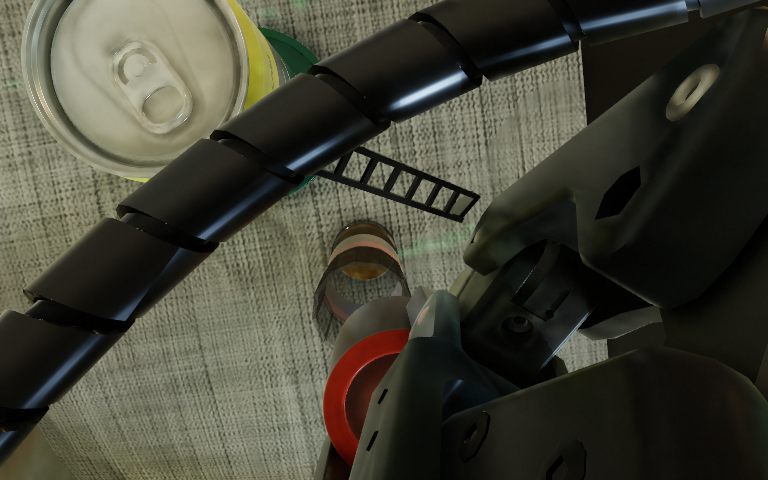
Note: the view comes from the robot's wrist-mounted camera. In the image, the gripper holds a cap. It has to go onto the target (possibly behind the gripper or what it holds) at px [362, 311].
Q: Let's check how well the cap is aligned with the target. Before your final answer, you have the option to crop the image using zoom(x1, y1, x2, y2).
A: zoom(230, 190, 520, 480)
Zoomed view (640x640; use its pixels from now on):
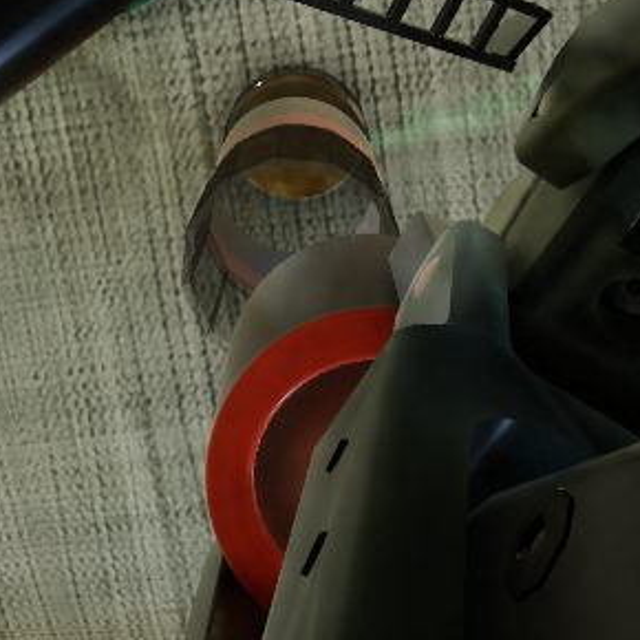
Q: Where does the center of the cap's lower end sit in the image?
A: [369, 371]
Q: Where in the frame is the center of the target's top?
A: [293, 267]
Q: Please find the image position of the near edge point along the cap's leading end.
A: [362, 231]
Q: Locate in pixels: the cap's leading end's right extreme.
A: [511, 364]
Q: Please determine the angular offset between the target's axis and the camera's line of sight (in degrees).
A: 15°
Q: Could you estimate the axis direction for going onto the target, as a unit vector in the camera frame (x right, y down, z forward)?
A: [-0.02, -0.13, 0.99]
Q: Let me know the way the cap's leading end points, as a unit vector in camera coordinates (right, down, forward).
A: [0.00, -0.07, 1.00]
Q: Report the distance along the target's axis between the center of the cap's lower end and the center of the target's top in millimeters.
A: 13 mm
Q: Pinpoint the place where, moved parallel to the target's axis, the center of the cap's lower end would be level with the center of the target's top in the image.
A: [365, 341]
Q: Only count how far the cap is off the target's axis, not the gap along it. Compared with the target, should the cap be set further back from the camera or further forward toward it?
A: Further forward
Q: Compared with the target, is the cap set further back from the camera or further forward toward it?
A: Further back
